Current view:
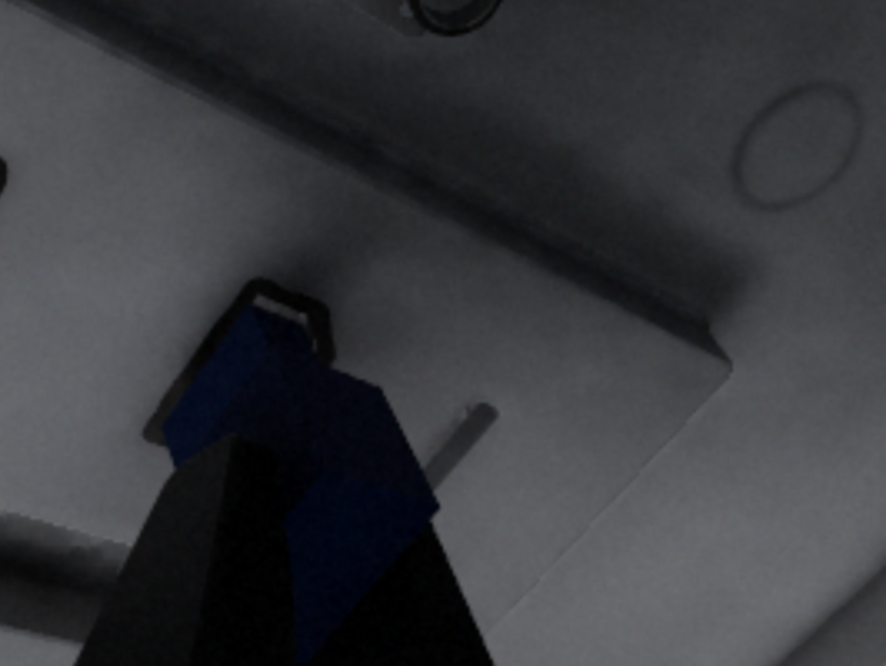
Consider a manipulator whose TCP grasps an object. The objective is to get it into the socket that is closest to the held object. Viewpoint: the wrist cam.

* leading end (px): (239, 378)
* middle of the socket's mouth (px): (248, 379)
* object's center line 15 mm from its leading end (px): (279, 482)
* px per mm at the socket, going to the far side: 7.4
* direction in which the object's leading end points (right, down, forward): [-0.31, -0.65, 0.70]
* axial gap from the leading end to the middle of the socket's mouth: 3.8 mm
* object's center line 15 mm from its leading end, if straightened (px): (277, 481)
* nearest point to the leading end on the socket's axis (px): (257, 403)
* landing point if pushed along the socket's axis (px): (230, 355)
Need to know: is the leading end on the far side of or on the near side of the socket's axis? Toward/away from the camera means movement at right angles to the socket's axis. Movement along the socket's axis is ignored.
near side
